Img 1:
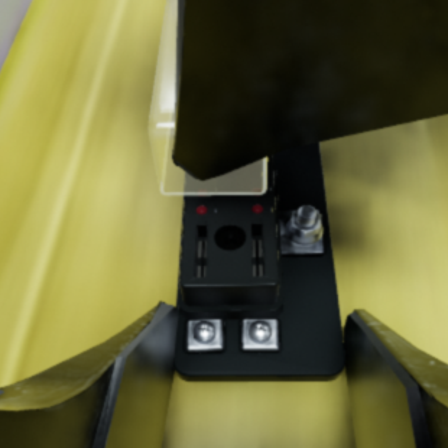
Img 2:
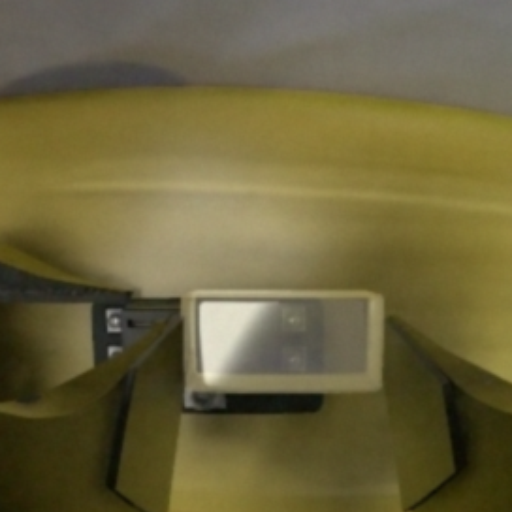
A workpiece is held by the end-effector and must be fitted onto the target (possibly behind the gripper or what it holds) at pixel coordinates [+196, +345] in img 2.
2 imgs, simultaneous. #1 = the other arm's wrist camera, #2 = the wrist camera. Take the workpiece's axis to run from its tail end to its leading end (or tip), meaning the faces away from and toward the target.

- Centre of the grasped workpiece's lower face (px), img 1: x=216, y=118
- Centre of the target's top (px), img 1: x=229, y=199
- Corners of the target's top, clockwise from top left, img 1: x=187, y=130, x=272, y=127, x=281, y=285, x=177, y=286
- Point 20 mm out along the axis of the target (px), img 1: x=227, y=151
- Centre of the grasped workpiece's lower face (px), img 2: x=281, y=334
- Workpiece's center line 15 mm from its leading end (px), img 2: x=282, y=340
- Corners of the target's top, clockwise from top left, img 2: x=118, y=308, x=276, y=307, x=277, y=381, x=121, y=379
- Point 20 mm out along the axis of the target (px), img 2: x=186, y=354
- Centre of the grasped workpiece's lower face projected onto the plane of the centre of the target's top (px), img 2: x=281, y=333
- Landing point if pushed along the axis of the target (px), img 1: x=216, y=125

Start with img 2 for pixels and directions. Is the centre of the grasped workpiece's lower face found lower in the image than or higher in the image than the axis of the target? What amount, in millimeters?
4.9 mm higher

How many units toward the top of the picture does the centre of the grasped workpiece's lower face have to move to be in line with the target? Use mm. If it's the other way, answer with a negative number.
-4.9

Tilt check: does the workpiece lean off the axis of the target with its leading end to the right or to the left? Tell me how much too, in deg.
0 deg

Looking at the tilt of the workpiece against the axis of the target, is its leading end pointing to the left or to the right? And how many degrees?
0 deg

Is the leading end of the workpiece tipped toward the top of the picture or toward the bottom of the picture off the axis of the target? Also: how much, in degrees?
0 deg

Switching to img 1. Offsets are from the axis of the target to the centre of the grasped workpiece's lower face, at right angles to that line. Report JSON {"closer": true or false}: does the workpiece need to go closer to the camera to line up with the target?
{"closer": true}

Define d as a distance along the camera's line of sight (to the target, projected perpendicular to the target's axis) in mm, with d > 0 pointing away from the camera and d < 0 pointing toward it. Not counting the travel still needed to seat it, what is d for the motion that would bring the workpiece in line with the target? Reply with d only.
-32.9
